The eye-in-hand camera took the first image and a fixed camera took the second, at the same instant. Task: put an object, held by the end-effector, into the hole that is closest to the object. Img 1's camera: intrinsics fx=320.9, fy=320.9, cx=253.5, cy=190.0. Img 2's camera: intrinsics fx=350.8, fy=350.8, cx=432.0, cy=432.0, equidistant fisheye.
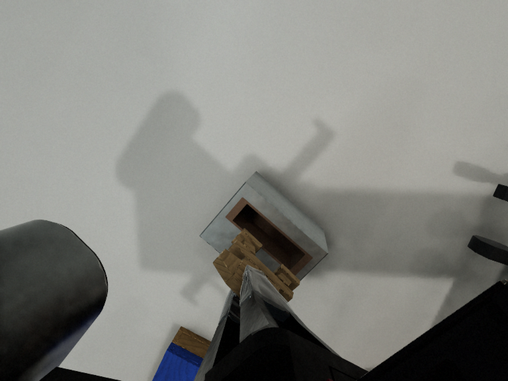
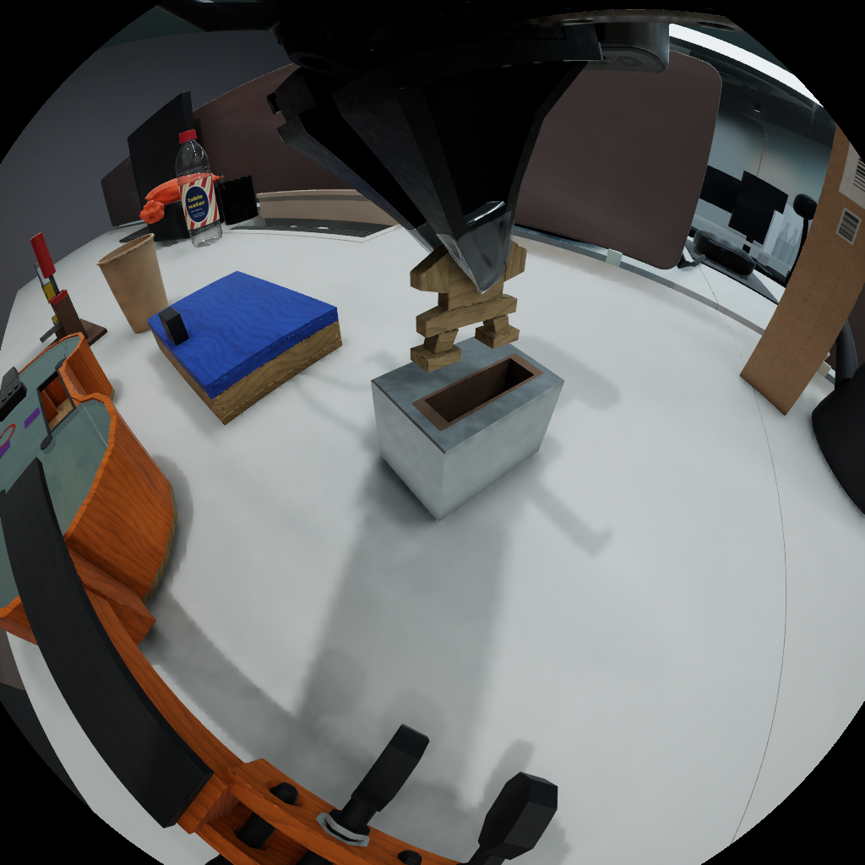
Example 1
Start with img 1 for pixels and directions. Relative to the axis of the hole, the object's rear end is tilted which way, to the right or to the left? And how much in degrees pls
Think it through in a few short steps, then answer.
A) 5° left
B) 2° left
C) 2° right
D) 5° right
Leading end at (266,259)
10 mm back along its center line: (263,267)
If it were straight, that would be at (264,266)
The difference has a component of 1.5 px to the left
At about 1.75 px/mm, that's 1.5 / 1.75 = 0.9 mm
Its rear end leans asin(0.9 / 10) = 5° that way, so its leading end points to the right
Answer: A
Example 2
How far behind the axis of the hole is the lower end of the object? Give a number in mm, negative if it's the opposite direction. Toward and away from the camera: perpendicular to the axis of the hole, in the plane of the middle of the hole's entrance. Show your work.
Img 1: leading end at (266,259), hole at (268,237)
Img 2: leading end at (468,348), hole at (483,386)
Let g be the gap along the axis, d the offset away from img 1's camera, and s the offset to the right in img 1
s ≈ 2.4 mm
In img 1 it looks 13.3 mm out along the axis: 0.35 g + 0.94 d - 0.02 s = 13.3
In img 2 it looks 13.3 mm out along the axis: 0.77 g + 0.15 d - 0.62 s = 13.3
Solving: g = 17.7 mm, d = 7.6 mm
Answer: 7.6
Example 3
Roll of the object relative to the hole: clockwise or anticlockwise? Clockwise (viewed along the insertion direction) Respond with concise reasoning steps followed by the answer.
Across its leading end, its midline runs from (238,233) to (294,286)
Matched to the hole, that would run from (238,234) to (295,285)
So it's rolled about 2° clockwise
Answer: clockwise
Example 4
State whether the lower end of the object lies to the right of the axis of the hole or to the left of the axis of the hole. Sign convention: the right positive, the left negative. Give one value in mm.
2.4
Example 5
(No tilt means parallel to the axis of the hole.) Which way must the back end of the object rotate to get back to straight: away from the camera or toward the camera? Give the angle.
Toward the camera, 3°
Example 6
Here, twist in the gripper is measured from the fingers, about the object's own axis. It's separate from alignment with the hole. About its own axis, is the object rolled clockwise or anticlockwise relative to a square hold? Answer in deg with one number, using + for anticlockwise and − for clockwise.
-1
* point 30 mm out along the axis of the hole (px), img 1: (263,255)
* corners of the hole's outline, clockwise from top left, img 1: (247,203), (305,254), (289,270), (232,220)
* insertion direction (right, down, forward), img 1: [0.14, -0.19, 0.97]
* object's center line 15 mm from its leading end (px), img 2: (470,313)
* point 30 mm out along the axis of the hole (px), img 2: (493,324)
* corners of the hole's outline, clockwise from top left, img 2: (424,400), (510,358), (534,374), (448,422)
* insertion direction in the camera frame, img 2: [-0.03, 0.67, 0.74]
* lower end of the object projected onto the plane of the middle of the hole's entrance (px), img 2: (464,383)
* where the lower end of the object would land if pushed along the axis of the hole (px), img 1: (269,248)
